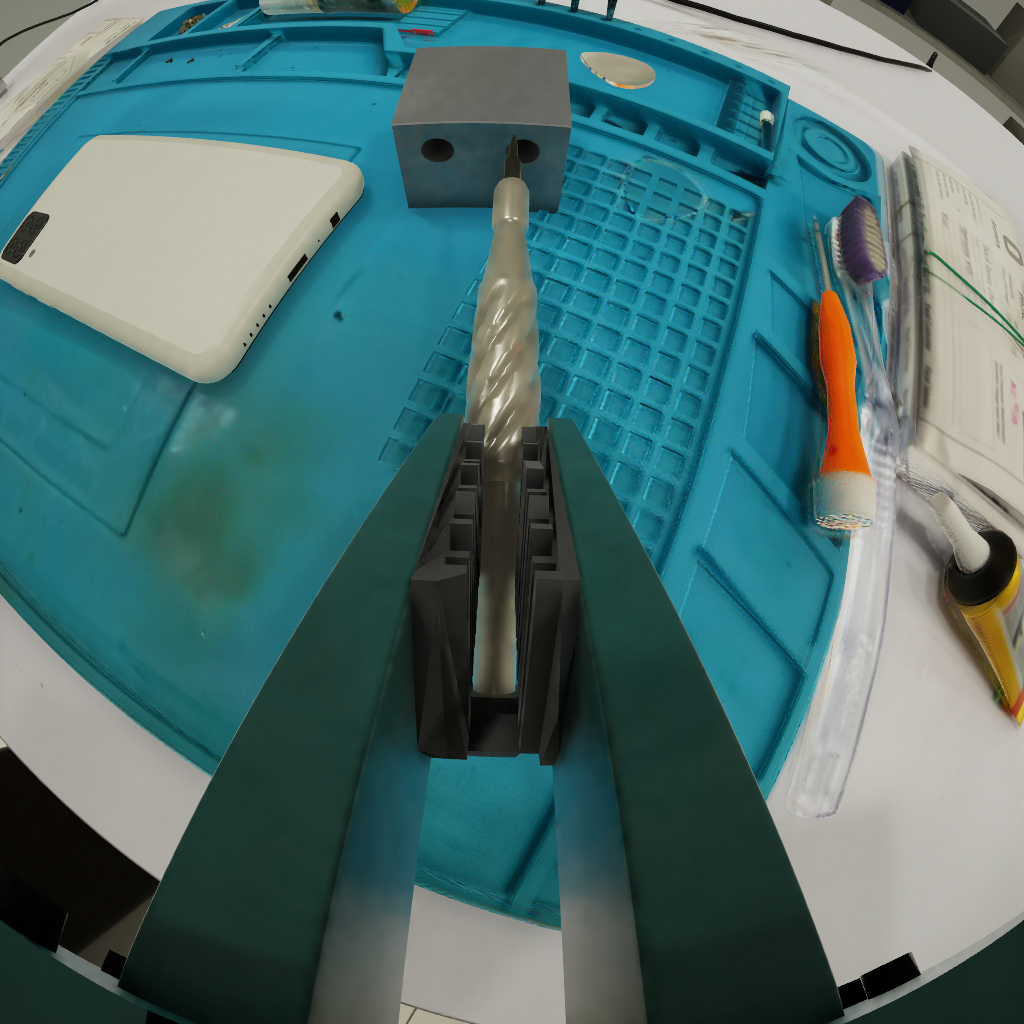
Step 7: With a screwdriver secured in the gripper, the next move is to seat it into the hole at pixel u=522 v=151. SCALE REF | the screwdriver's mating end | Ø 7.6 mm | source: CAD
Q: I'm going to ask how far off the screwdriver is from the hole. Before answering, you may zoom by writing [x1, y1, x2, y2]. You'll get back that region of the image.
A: [410, 90, 570, 250]
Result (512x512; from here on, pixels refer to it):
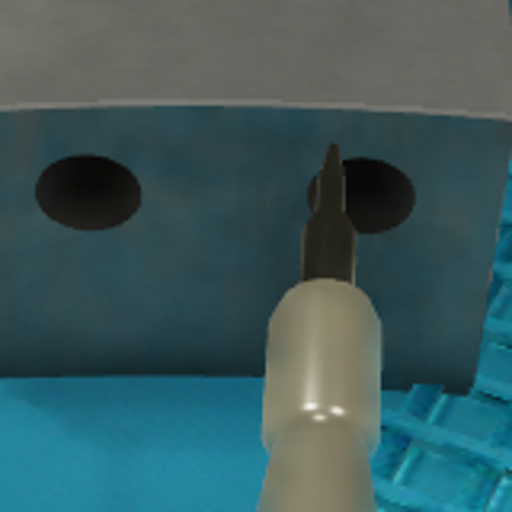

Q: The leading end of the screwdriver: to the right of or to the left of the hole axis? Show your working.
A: Leading end at (333, 146), hole at (361, 197)
Gap along the axis ≈ 3.0 mm
Pushed straight in, it lands at (334, 123)
Its miss has a component of 29.9 px to the left
Scale that way ≈ 13.16 px/mm
Offset = 29.9 / 13.16 = 2.3 mm
So: left

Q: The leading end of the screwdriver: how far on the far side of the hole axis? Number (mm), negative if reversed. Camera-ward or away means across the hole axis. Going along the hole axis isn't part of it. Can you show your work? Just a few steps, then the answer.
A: Leading end at (333, 146), hole at (361, 197)
Gap along the axis ≈ 3.0 mm
Pushed straight in, it lands at (334, 123)
Its miss has a component of 72.1 px nearer to the camera
Scale that way ≈ 9.42 px/mm
Offset = 72.1 / 9.42 = 7.7 mm
So: -7.7

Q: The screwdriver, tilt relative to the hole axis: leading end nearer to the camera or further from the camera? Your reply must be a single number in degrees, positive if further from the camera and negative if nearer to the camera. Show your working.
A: Leading end at (333, 146)
30 mm back along its center line: (320, 438)
If it were straight, that would be at (318, 422)
The difference has a component of 16.1 px further from the camera
At about 10.0 px/mm, that's 16.1 / 10.0 = 1.6 mm
Its back end leans asin(1.6 / 30) = 3° that way, so its leading end points nearer to the camera
So: -3

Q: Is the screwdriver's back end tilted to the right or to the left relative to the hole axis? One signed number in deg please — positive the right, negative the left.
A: 0
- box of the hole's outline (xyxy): [306, 157, 415, 234]
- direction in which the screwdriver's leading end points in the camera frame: [0.03, -0.99, 0.11]
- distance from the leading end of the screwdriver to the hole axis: 8.0 mm
